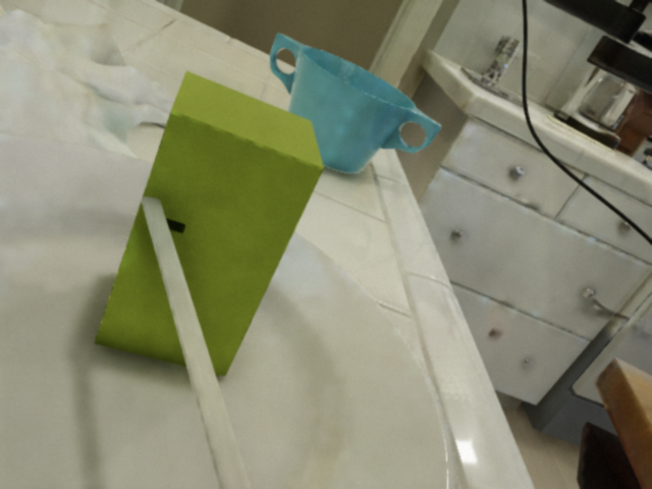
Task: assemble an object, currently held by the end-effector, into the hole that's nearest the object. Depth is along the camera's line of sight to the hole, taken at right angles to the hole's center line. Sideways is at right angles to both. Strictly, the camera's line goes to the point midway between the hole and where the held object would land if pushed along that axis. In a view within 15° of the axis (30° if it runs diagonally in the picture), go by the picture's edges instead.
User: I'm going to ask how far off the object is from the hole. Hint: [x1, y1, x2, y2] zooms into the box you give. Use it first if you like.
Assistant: [70, 120, 210, 260]
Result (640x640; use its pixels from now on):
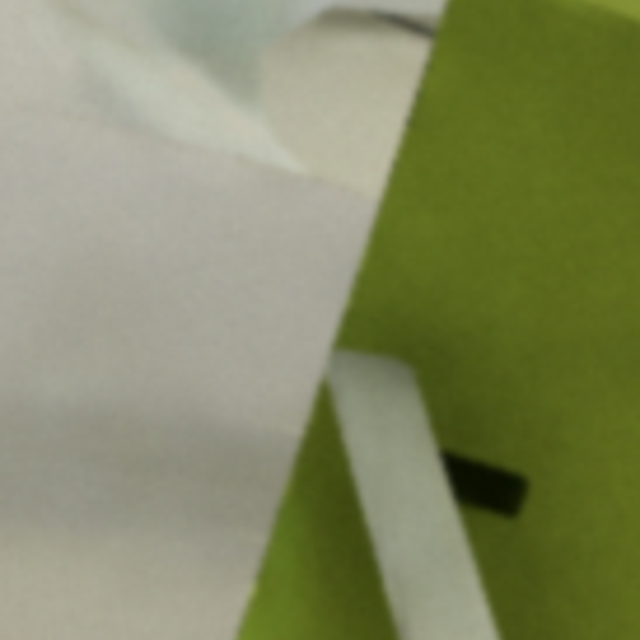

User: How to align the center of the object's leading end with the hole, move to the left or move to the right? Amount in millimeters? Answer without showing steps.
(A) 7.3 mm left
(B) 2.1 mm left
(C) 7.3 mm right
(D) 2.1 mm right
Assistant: C

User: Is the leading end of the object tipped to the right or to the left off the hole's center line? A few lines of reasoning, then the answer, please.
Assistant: Leading end at (366, 363)
20 mm back along its center line: (425, 572)
If it were straight, that would be at (307, 535)
The difference has a component of 123.4 px to the right
At about 20.48 px/mm, that's 123.4 / 20.48 = 6.0 mm
Its rear end leans asin(6.0 / 20) = 17° that way, so its leading end points to the left
Final answer: Left

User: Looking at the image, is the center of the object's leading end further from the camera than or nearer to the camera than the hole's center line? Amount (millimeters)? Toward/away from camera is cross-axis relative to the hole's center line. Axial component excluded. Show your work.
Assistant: Leading end at (366, 363), hole at (467, 481)
Gap along the axis ≈ 1.3 mm
Pushed straight in, it lands at (369, 353)
Its miss has a component of 96.7 px nearer to the camera
Scale that way ≈ 15.21 px/mm
Offset = 96.7 / 15.21 = 6.4 mm
Final answer: 6.4 mm nearer

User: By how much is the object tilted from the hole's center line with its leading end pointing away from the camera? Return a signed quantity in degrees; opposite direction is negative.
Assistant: -2

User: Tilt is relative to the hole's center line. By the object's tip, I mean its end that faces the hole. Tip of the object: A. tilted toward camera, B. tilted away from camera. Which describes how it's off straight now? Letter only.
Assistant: A

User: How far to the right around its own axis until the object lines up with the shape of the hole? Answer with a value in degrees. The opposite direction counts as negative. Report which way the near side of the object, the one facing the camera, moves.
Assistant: +1

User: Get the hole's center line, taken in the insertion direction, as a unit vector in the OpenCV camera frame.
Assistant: [-0.11, -0.50, 0.86]

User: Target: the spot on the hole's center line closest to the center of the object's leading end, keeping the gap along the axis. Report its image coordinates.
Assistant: (465, 492)
